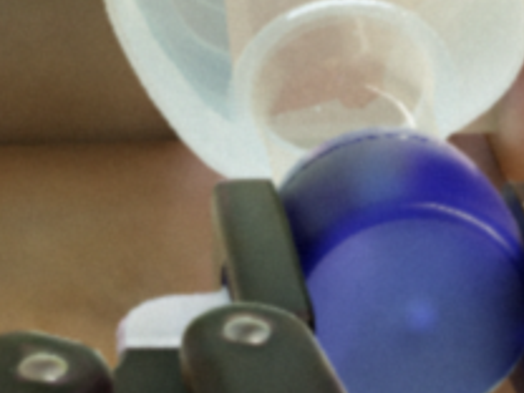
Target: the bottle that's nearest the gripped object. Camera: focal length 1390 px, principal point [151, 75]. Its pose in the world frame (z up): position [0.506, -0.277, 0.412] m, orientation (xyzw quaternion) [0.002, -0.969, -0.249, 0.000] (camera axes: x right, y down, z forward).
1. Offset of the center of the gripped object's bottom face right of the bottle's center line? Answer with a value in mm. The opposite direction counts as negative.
0.5
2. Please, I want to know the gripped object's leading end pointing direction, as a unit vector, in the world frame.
[0.01, 0.12, -0.99]
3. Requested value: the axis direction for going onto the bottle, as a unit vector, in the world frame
[0.00, 0.00, -1.00]
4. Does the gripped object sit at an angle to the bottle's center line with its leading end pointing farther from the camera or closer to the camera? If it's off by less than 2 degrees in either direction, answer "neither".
farther
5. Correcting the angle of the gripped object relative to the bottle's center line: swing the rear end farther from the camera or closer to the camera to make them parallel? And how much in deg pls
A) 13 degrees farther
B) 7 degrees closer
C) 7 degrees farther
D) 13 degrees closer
C
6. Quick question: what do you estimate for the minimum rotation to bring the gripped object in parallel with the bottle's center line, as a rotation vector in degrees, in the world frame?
[-7, 1, 0]
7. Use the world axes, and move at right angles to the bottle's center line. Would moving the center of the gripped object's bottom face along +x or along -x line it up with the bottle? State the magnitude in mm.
0.5 mm +x
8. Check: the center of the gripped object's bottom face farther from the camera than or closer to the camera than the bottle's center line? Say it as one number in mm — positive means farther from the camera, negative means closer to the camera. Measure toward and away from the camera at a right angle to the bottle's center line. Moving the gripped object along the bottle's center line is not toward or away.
-0.1
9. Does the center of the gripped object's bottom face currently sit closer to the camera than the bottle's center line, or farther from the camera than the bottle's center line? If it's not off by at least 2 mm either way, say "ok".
ok
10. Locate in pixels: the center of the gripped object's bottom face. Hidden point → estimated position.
[377, 227]
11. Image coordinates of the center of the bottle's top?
[359, 170]
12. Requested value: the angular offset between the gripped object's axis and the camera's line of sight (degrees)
30
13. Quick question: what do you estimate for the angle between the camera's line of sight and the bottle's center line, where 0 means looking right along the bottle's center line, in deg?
34
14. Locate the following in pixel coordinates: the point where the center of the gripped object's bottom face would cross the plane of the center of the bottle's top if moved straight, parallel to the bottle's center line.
[363, 169]
